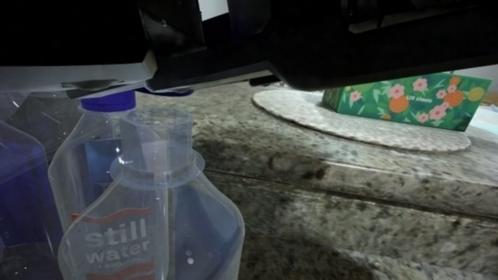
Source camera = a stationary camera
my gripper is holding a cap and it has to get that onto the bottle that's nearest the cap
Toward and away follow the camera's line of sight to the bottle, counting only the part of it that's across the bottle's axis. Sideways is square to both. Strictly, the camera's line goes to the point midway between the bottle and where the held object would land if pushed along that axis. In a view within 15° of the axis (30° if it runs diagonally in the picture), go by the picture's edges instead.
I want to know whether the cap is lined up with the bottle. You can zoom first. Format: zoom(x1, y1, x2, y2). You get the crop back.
zoom(50, 10, 230, 190)
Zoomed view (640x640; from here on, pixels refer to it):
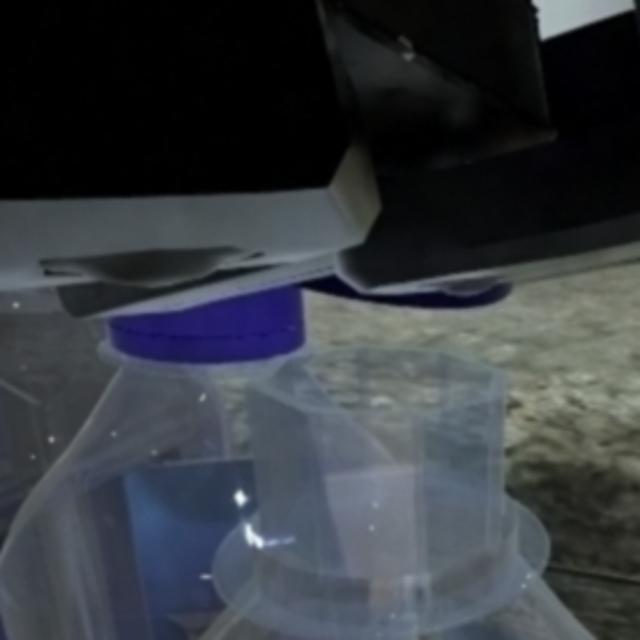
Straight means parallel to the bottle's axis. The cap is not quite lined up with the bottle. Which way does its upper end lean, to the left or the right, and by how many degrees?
To the right, 8.3°
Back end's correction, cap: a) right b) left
b
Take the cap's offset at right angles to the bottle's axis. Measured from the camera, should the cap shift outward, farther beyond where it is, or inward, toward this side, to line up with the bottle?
Inward
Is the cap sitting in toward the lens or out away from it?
out
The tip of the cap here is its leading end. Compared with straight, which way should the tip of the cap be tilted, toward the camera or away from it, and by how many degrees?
Toward the camera, 6.1°
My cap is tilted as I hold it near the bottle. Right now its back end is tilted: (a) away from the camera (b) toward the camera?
b
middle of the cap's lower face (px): (359, 253)
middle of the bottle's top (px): (388, 375)
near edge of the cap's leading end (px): (356, 301)
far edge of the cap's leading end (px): (362, 218)
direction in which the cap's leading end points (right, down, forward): [-0.30, 0.87, 0.40]
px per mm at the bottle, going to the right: 11.1
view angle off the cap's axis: 74.9°
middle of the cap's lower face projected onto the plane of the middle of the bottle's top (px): (364, 361)
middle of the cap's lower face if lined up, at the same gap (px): (384, 263)
